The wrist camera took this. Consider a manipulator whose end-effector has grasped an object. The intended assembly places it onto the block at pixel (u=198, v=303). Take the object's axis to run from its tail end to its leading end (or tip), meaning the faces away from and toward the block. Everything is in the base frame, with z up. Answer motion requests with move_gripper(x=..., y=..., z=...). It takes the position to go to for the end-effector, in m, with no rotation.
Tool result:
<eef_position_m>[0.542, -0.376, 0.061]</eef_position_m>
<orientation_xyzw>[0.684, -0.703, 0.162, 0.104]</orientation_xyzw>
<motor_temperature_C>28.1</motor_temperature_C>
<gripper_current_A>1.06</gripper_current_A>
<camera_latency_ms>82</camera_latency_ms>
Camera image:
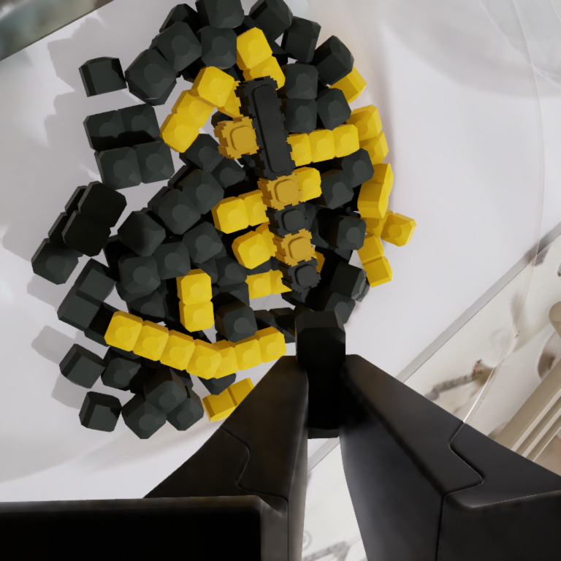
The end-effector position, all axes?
[0.542, -0.376, 0.061]
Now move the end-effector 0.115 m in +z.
move_gripper(x=0.542, y=-0.376, z=0.176)
